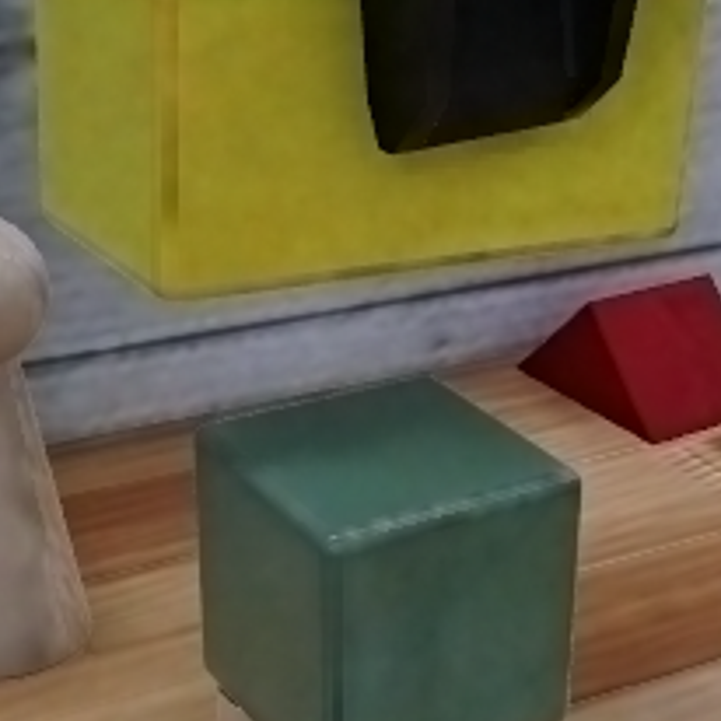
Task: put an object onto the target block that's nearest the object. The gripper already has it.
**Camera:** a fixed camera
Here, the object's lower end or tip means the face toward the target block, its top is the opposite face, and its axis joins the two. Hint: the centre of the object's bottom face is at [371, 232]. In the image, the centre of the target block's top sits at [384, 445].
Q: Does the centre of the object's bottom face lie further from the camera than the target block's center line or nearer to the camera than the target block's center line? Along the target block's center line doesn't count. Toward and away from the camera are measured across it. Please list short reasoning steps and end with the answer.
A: Lower end at [371, 232], target block at [384, 445]
Gap along the axis ≈ 14.9 mm
Pushed straight on, it lands at [370, 366]
Its miss has a component of 79.5 px further from the camera
Scale that way ≈ 4.0 px/mm
Offset = 79.5 / 4.0 = 19.9 mm
Answer: Further
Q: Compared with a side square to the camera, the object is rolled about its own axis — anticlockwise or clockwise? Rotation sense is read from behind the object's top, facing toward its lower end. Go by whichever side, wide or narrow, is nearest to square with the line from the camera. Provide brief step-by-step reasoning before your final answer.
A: Across its lower end, its midline runs from [95, 264] to [601, 206]
Square to the camera, that would run from [74, 215] to [659, 249]
So it's rolled about 32° anticlockwise
Answer: Anticlockwise
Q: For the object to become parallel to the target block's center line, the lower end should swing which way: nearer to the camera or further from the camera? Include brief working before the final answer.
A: If it were straight, the object would be seen about 71° from end-on
It's seen about 74° from end-on
Its top leans 74 - 71 = 3° further from the camera, so its lower end points nearer to the camera
Answer: Further
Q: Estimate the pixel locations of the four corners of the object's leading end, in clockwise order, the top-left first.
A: [37, 223], [527, 174], [683, 241], [160, 311]
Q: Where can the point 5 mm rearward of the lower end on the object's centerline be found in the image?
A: [373, 185]
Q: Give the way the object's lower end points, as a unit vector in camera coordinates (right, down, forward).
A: [-0.08, 0.91, 0.41]
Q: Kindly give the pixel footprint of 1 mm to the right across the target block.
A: 10.3
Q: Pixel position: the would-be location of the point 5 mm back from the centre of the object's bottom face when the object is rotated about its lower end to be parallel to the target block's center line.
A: [371, 185]
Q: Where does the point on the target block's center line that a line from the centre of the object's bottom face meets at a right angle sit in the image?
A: [385, 301]
